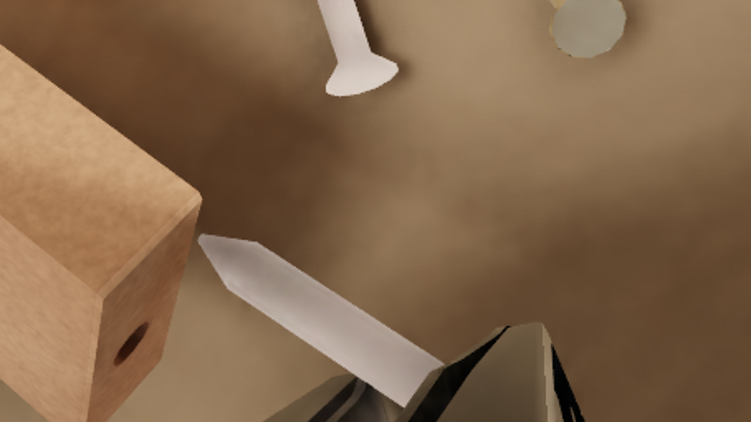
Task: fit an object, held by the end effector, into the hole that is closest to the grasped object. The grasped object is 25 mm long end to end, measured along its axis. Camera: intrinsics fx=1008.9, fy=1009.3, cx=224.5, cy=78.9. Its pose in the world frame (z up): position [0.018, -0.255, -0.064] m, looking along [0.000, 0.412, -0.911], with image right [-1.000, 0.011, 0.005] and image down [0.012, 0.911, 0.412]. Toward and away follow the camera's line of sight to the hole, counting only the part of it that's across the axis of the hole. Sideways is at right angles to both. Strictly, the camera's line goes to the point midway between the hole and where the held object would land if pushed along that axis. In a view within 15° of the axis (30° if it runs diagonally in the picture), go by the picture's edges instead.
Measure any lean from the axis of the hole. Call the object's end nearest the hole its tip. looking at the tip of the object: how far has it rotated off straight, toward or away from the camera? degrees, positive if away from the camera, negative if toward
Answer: +4°

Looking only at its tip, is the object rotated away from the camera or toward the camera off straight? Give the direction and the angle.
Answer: Away from the camera, 4°

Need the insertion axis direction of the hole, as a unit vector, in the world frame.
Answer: [0.78, -0.39, -0.49]

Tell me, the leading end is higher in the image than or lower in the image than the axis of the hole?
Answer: higher

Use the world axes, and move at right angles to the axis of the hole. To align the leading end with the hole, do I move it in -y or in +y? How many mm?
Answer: +y, 16.2 mm

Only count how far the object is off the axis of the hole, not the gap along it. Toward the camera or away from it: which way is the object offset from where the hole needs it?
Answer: Toward

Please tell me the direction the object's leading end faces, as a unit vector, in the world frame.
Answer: [0.80, -0.30, -0.51]

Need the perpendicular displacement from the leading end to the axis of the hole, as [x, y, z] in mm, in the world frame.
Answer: [5.0, 16.2, -4.8]

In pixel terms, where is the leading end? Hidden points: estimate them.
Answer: (200, 237)

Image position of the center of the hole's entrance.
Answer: (131, 344)

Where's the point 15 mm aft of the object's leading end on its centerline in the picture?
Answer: (361, 344)

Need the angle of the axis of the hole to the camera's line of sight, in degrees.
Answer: 78 degrees

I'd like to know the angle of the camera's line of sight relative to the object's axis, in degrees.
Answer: 74 degrees

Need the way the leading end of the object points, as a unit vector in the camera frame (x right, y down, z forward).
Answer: [-0.81, -0.48, 0.34]

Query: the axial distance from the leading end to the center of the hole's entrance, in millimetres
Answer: 2.3 mm

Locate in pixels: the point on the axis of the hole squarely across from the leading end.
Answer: (150, 359)

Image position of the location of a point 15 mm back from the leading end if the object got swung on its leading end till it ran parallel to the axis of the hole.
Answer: (355, 355)

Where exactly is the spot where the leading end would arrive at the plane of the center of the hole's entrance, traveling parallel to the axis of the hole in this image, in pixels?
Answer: (178, 220)
